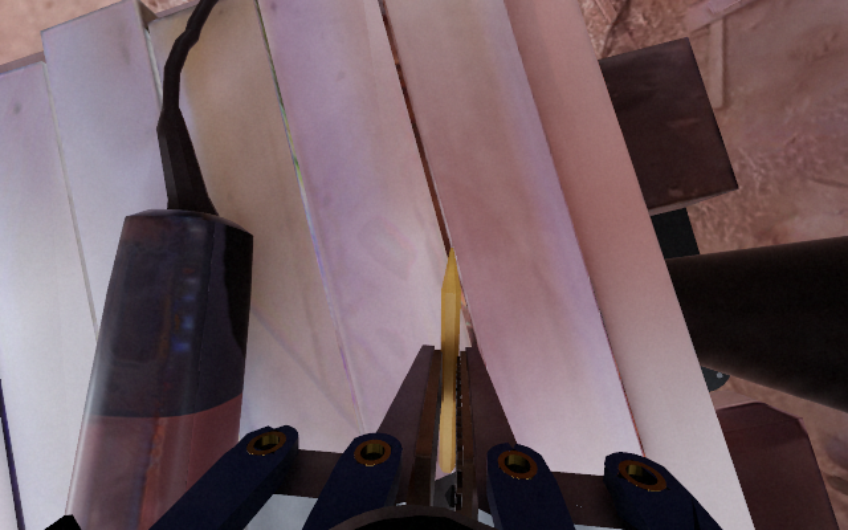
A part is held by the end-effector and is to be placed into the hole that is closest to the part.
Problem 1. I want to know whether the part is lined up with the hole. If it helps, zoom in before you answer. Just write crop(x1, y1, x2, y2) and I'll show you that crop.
crop(360, 370, 520, 530)
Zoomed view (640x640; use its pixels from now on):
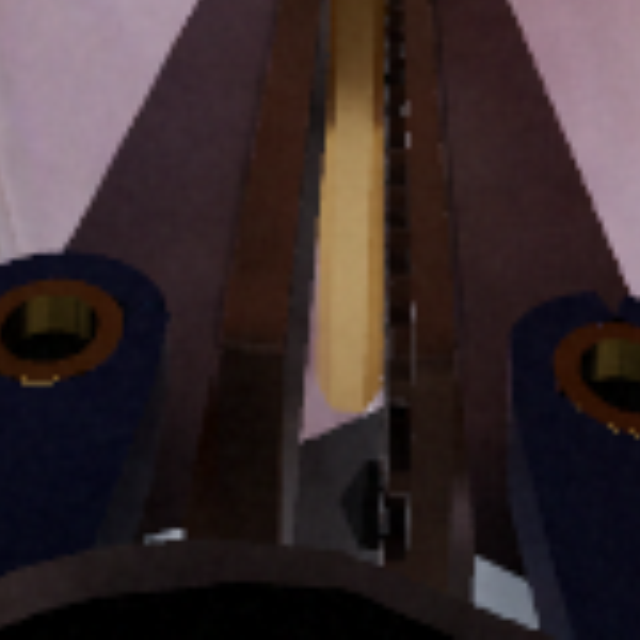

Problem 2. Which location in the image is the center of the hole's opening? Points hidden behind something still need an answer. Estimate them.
(388, 505)

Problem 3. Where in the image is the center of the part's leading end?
(348, 385)

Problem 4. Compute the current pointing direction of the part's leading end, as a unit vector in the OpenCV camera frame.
[0.01, 0.95, 0.31]

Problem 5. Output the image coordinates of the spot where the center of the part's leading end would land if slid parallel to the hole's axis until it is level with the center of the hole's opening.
(346, 460)

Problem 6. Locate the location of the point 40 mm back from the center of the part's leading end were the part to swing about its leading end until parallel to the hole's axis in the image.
(358, 76)

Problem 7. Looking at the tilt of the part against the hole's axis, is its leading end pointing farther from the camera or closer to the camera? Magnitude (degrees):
closer, 4.5°

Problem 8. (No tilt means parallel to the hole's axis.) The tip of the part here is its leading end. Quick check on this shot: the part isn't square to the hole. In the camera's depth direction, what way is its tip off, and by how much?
Toward the camera, 4.5°

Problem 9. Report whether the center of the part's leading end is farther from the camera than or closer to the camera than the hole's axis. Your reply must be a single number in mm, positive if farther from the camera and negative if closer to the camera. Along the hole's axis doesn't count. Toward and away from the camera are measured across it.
4.0

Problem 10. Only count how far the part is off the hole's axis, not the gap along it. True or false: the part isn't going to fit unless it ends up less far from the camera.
True

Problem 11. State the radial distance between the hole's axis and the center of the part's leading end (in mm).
5.9 mm
